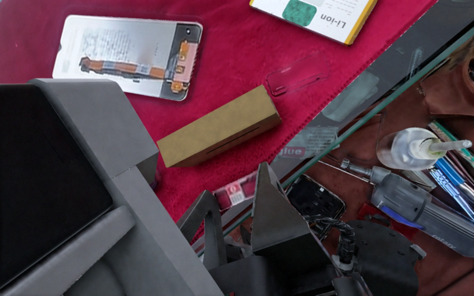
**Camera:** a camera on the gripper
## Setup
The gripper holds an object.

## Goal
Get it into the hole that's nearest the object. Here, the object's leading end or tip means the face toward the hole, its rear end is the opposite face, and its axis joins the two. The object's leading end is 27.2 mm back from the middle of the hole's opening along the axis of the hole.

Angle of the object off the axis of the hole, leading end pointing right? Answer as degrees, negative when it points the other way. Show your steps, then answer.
Leading end at (237, 179)
10 mm back along its center line: (243, 192)
If it were straight, that would be at (243, 192)
The difference has a component of 0.2 px right
At about 1.49 px/mm, that's 0.2 / 1.49 = 0.1 mm
Its rear end leans asin(0.1 / 10) = 1° that way, so its leading end points left
Final answer: -1

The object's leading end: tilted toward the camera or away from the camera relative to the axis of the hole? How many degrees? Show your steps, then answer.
If it were straight, the object would be seen about 87° from end-on
It's seen about 88° from end-on
Its rear end leans 88 - 87 = 1° away from the camera, so its leading end points toward the camera
Final answer: toward, 1°

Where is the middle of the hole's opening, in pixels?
(231, 140)

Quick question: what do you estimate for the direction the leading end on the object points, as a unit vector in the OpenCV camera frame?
[-0.41, -0.90, 0.15]

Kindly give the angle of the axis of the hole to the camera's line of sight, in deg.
78°

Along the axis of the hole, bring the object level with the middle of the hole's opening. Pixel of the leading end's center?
(221, 143)
